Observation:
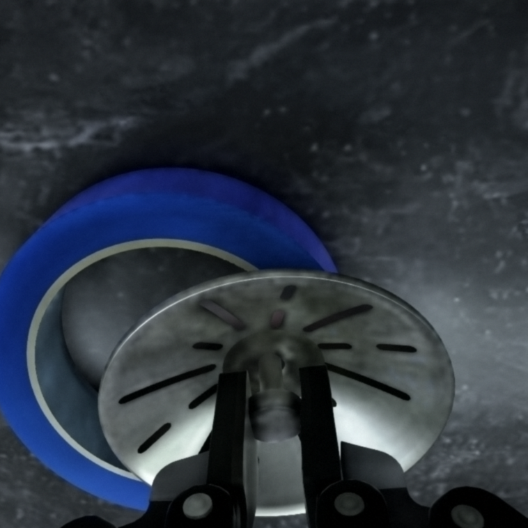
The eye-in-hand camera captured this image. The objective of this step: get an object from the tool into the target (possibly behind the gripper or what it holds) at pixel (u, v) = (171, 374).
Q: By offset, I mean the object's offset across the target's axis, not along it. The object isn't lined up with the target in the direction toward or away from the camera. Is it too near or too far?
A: Too near
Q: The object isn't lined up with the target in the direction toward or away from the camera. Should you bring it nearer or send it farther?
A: Farther
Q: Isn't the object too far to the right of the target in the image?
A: Yes
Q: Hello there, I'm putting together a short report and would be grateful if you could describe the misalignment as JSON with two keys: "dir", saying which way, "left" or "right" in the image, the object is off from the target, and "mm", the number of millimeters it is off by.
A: {"dir": "right", "mm": 27.3}
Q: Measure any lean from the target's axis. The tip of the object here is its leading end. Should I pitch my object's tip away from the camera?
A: Yes.
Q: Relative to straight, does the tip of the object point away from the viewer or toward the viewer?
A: toward
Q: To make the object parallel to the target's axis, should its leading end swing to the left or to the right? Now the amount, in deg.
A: 5 degrees right
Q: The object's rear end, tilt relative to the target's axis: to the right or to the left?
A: Right
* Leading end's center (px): (273, 363)
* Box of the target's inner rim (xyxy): [36, 246, 308, 480]
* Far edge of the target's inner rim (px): (161, 479)
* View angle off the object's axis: 45 degrees
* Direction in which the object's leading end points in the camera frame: [-0.04, -0.58, 0.81]
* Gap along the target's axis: 6.3 mm
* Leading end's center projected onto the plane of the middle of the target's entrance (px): (273, 351)
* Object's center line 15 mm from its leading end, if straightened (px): (274, 397)
